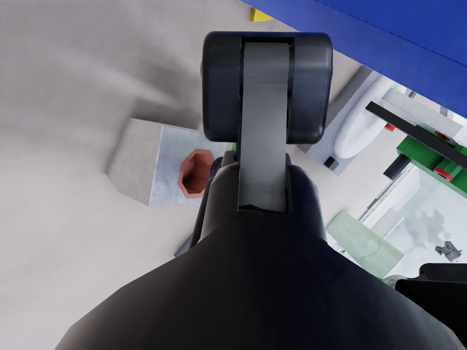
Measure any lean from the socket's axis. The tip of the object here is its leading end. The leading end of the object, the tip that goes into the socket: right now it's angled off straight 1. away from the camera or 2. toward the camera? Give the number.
1
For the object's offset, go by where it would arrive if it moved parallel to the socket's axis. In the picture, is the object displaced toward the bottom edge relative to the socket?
No
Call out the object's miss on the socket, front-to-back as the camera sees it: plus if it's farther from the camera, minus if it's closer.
+3.4 mm
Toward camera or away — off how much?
3.4 mm away from the camera.
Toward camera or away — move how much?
3.4 mm toward the camera.
